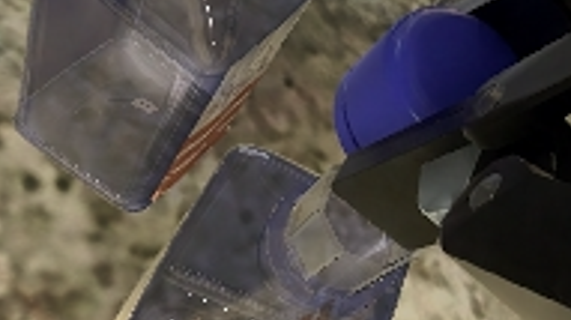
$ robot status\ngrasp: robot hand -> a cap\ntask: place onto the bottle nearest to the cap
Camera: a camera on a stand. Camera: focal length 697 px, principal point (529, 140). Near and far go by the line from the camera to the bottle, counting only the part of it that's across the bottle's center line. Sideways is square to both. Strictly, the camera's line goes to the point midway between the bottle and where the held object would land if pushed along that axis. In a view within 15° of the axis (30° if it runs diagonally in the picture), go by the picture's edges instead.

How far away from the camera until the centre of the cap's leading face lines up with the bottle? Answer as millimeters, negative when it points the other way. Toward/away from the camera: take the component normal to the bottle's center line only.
-9.3
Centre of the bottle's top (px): (378, 210)
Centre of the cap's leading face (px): (408, 125)
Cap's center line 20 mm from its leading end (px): (461, 81)
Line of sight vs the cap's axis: 39°
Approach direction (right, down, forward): [-0.58, 0.40, 0.71]
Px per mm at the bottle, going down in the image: 4.8
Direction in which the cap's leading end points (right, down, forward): [-0.61, 0.39, 0.69]
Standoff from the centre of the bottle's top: 14.1 mm
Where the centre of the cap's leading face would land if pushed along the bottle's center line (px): (378, 153)
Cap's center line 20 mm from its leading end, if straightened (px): (458, 79)
